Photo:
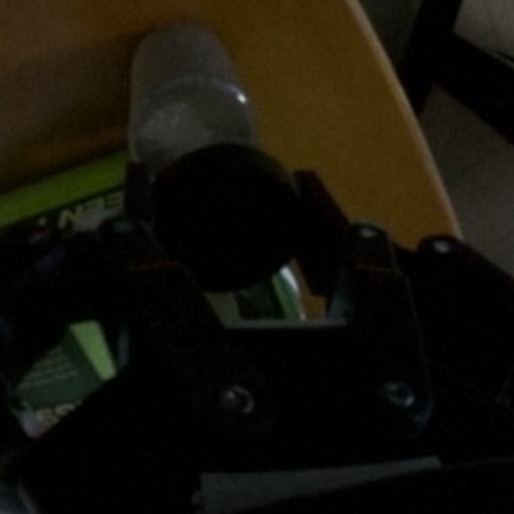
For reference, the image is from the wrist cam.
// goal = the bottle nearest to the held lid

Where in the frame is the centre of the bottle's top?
(195, 141)

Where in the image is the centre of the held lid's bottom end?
(222, 210)

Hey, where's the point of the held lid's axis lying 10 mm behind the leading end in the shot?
(226, 231)

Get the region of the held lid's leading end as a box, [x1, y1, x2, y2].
[144, 142, 297, 268]

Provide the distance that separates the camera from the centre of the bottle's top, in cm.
18.2 cm

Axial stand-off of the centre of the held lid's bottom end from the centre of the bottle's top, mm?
24.5 mm

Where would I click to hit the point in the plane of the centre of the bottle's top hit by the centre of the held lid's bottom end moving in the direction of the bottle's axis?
(213, 170)

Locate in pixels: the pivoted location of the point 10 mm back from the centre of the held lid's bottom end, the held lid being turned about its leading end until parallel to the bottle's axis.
(226, 229)

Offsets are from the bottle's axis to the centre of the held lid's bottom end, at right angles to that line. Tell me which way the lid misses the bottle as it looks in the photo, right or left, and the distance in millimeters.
Right, 3.7 millimeters

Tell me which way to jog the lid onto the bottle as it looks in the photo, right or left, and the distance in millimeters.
Left, 3.7 millimeters

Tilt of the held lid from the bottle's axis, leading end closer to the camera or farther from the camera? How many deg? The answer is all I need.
3° closer

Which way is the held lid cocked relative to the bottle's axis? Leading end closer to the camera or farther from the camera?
closer

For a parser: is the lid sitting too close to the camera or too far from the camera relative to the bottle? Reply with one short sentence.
It is too far from the camera.

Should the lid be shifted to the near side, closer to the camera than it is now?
Yes

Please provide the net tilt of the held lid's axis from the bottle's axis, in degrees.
3
